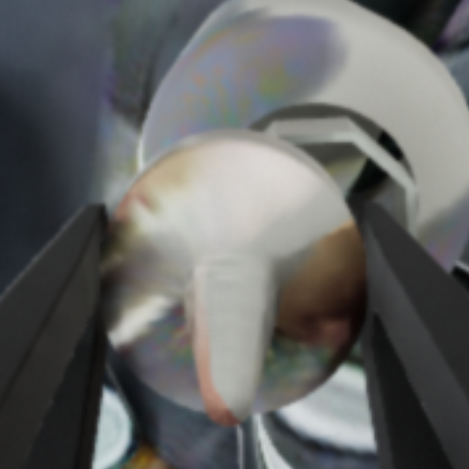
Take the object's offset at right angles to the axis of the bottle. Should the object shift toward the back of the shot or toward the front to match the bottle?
Toward the front

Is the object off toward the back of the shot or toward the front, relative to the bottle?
Toward the back

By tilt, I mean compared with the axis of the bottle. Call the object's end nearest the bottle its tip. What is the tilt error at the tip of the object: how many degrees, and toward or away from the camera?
2° away from the camera

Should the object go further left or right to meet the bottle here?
right

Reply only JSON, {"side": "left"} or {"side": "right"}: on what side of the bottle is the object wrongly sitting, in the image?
{"side": "left"}

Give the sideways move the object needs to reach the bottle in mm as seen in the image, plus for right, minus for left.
+13.8 mm
